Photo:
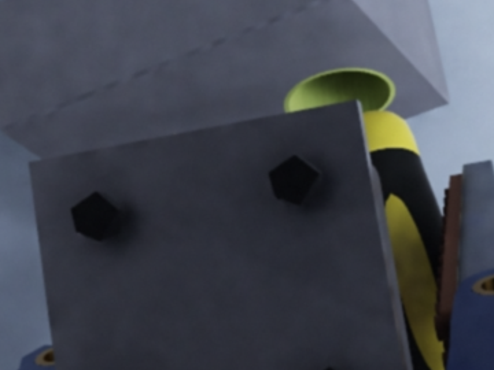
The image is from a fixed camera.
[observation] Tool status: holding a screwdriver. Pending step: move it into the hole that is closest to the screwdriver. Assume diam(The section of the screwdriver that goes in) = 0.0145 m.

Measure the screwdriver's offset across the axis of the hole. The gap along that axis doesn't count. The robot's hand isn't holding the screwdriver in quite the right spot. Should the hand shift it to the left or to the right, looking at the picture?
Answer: It should shift it to the left.
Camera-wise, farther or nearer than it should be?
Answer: Nearer
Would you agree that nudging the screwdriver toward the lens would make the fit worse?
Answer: Yes
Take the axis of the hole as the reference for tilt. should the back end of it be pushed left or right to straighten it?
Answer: left
